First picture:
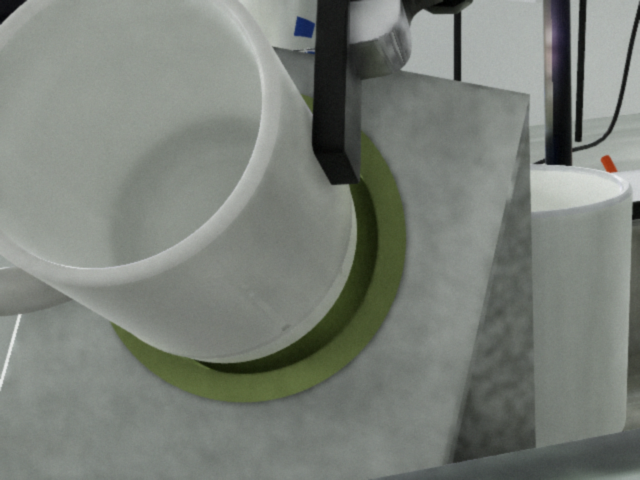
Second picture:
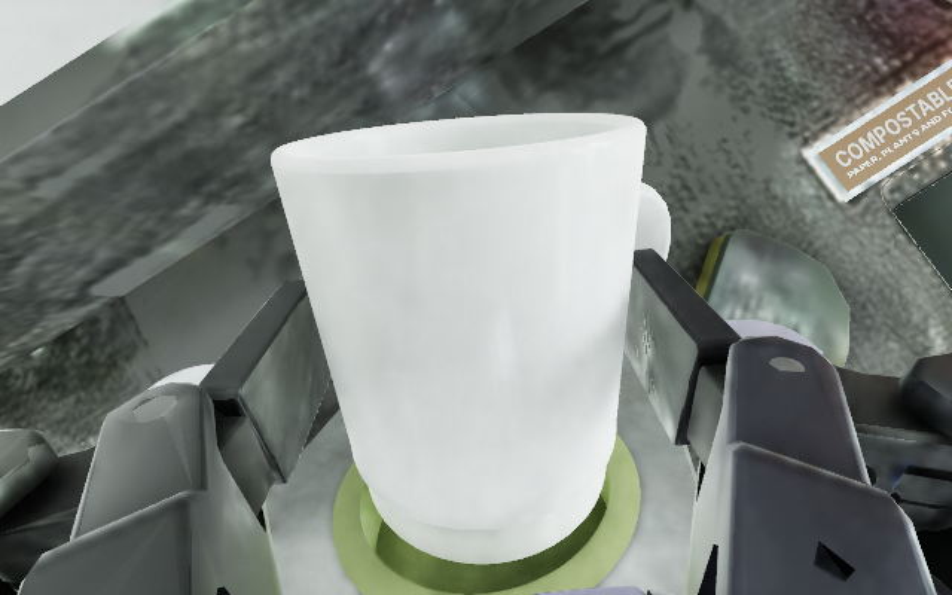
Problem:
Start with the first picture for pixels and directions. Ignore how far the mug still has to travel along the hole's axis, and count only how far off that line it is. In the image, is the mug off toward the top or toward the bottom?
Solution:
Bottom
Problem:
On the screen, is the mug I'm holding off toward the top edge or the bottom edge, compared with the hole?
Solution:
bottom
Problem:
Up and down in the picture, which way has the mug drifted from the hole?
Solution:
Down
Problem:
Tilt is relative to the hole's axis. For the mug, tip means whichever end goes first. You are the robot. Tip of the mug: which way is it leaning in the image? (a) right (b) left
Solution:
a
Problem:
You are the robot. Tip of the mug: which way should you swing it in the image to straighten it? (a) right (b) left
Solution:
b
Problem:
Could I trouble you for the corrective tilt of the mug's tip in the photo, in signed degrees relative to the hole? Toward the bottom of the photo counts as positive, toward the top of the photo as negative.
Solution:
-7°
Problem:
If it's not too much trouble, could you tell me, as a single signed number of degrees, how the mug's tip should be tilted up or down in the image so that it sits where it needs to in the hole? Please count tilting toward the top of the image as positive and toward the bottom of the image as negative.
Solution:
+7°
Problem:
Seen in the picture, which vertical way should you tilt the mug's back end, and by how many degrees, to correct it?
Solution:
Down, 7°
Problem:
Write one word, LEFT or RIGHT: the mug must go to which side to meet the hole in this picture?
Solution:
RIGHT
